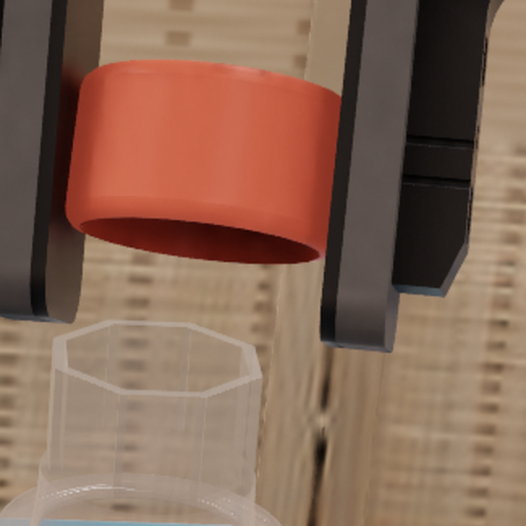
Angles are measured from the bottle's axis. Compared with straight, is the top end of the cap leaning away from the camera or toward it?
Away
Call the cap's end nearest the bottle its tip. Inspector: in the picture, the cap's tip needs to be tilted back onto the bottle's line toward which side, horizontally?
Right
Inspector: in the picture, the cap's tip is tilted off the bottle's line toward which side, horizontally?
Left
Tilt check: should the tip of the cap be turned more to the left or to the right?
right
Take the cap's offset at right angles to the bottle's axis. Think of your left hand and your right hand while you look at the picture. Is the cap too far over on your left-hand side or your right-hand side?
It's too far over on the right-hand side.
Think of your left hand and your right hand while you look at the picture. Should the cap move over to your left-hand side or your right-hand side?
It should move over to the left-hand side.
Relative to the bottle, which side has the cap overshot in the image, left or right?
Right
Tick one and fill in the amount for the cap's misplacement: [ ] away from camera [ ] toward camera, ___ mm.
Toward camera, 3.4 mm
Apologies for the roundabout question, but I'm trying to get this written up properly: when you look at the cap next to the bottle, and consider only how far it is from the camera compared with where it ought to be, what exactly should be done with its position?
Move it farther from the camera
